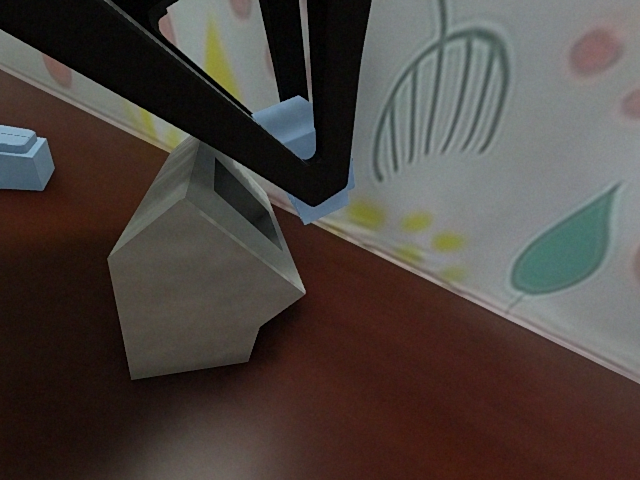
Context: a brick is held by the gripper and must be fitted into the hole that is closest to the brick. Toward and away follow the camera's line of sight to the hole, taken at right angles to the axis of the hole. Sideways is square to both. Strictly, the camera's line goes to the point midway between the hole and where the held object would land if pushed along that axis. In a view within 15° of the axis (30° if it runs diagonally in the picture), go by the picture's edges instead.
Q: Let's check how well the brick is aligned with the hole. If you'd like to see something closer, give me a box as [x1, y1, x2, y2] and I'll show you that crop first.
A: [140, 70, 360, 290]
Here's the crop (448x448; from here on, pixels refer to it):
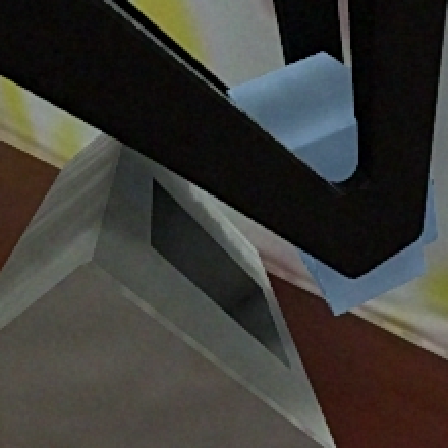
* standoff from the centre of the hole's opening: 0.017 m
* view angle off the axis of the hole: 77°
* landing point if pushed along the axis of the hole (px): (210, 262)
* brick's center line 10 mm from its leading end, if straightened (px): (325, 171)
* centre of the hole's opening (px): (221, 272)
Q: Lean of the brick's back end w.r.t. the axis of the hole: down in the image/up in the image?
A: down
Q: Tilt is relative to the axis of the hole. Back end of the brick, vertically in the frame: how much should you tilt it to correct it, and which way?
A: 13°, up
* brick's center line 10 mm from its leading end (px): (331, 184)
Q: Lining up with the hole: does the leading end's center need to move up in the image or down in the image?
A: down
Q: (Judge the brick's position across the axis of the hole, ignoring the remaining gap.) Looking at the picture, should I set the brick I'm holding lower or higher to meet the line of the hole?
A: lower
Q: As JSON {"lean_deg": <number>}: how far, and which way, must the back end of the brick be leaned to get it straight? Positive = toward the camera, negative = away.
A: {"lean_deg": 7}
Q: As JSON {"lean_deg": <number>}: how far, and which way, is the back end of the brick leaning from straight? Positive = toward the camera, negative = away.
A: {"lean_deg": -7}
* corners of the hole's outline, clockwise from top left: (152, 176), (262, 288), (292, 371), (150, 245)
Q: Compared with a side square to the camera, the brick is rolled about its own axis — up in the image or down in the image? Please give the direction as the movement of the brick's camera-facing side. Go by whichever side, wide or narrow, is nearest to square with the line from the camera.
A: down
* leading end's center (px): (281, 206)
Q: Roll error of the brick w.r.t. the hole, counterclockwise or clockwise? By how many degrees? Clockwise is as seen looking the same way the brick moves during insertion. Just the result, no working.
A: counterclockwise, 8°
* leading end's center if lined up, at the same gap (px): (291, 218)
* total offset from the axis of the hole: 0.003 m
